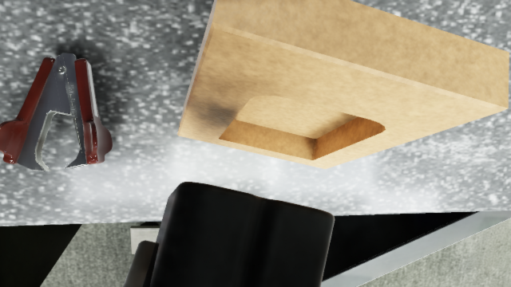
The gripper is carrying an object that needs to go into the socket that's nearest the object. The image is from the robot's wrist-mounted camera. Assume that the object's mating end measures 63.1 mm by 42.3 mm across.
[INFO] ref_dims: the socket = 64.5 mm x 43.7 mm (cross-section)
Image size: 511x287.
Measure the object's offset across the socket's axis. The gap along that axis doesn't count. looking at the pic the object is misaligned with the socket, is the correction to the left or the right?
to the right
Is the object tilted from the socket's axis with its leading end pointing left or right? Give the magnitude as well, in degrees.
right, 1°
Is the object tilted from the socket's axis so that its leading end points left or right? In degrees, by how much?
right, 1°
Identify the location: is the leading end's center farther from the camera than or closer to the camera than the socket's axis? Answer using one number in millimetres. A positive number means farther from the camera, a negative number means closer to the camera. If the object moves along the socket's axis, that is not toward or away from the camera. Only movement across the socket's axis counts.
-13
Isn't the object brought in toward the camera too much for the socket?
Yes
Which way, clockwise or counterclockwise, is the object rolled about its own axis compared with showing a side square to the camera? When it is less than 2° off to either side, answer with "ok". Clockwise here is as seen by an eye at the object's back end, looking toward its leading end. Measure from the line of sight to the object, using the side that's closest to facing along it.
clockwise
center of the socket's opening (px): (291, 133)
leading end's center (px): (240, 201)
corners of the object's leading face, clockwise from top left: (182, 176), (346, 213), (273, 215), (169, 193)
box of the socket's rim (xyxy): [218, 90, 396, 160]
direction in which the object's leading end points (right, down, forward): [0.19, -0.95, 0.23]
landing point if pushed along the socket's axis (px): (255, 116)
